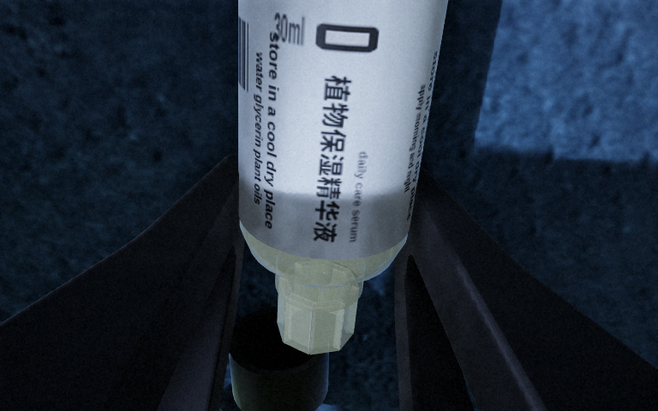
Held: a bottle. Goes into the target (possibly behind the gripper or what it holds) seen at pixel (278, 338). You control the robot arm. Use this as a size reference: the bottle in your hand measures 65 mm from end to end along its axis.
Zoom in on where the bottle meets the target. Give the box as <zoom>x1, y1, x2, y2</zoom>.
<zoom>100, 31, 480, 411</zoom>
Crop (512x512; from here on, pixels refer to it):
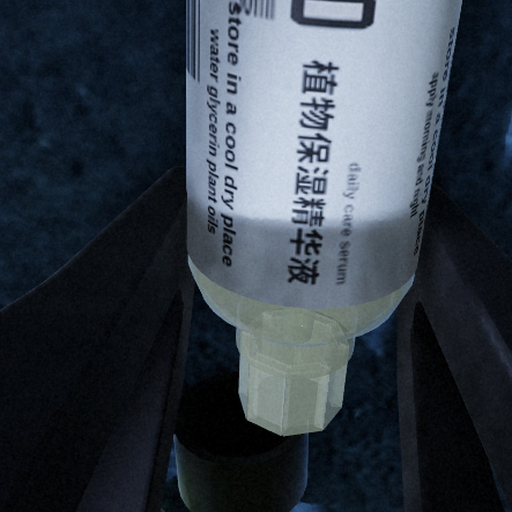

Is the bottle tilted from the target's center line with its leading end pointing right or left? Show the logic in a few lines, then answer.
Leading end at (290, 399)
50 mm back along its center line: (320, 26)
If it were straight, that would be at (289, 26)
The difference has a component of 31.1 px right
At about 9.73 px/mm, that's 31.1 / 9.73 = 3.2 mm
Its rear end leans asin(3.2 / 50) = 4° that way, so its leading end points left
Final answer: left

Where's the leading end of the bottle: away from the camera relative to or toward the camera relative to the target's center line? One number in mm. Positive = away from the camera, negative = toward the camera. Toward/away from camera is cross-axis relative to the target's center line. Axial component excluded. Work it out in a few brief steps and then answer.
Leading end at (290, 399), target at (240, 414)
Gap along the axis ≈ 1.5 mm
Pushed straight in, it lands at (290, 408)
Its miss has a component of 4.6 px away from the camera
Scale that way ≈ 5.13 px/mm
Offset = 4.6 / 5.13 = 0.9 mm
Final answer: 0.9

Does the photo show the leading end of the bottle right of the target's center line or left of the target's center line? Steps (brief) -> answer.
Leading end at (290, 399), target at (240, 414)
Gap along the axis ≈ 1.5 mm
Pushed straight in, it lands at (290, 408)
Its miss has a component of 49.4 px right
Scale that way ≈ 7.46 px/mm
Offset = 49.4 / 7.46 = 6.6 mm
Final answer: right

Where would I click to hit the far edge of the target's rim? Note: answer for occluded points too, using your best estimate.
(241, 376)

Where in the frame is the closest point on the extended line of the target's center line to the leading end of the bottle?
(240, 406)
